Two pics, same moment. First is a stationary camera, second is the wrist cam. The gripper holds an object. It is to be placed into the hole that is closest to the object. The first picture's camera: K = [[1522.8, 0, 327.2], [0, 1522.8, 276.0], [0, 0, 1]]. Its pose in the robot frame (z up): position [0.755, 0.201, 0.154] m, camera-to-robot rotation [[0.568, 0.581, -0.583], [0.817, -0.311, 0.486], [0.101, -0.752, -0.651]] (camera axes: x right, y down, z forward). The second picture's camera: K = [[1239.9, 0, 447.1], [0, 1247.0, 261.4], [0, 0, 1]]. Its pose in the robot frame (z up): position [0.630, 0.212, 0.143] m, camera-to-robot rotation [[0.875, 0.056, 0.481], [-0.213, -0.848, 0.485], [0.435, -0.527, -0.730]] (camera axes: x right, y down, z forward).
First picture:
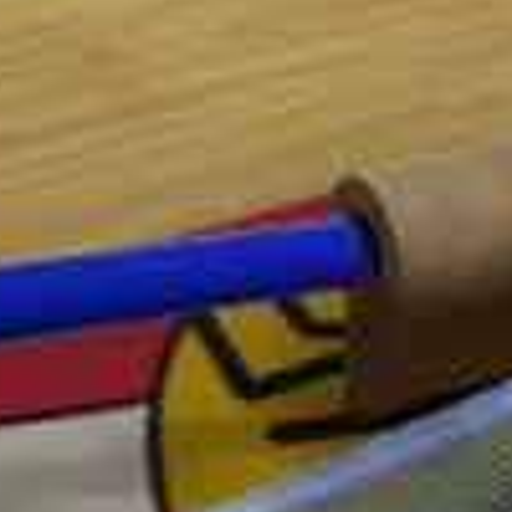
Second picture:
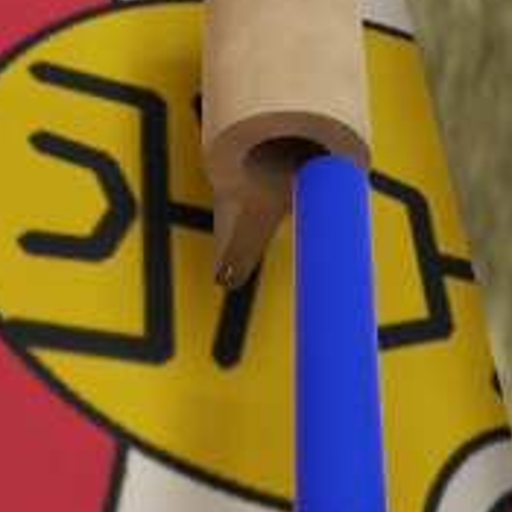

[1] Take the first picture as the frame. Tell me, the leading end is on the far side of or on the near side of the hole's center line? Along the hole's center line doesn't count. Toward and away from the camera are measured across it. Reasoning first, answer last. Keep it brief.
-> The first picture: leading end at (350,251), hole at (363,251)
The second picture: leading end at (330,180), hole at (288,164)
Let g be the gap along the axis, d the offset away from the first picture's camera, and s the offset downward in the first picture
s ≈ -0.3 mm
In the first picture it looks 1.2 mm out along the axis: 0.9 g + 0.43 d = 1.2
In the second picture it looks 3.5 mm across the axis (right is positive): -0.92 d + 0.4 s = 3.5
Solving: g = 3.2 mm, d = -3.9 mm
=> near side

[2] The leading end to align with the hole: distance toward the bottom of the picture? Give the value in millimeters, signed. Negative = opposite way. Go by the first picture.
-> 0.3

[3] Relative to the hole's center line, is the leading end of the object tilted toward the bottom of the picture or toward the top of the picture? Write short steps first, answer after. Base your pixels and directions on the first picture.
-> Leading end at (350,251)
30 mm back along its center line: (33,300)
If it were straight, that would be at (39,332)
The difference has a component of 33.1 px toward the top of the picture
At about 11.84 px/mm, that's 33.1 / 11.84 = 2.8 mm
Its rear end leans asin(2.8 / 30) = 5° that way, so its leading end points toward the bottom of the picture
=> down
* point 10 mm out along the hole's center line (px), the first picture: (270,276)
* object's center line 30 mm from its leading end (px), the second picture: (340,493)
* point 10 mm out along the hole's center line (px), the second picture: (292,259)
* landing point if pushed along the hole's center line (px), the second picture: (328,150)
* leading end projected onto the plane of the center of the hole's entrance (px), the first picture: (381,243)
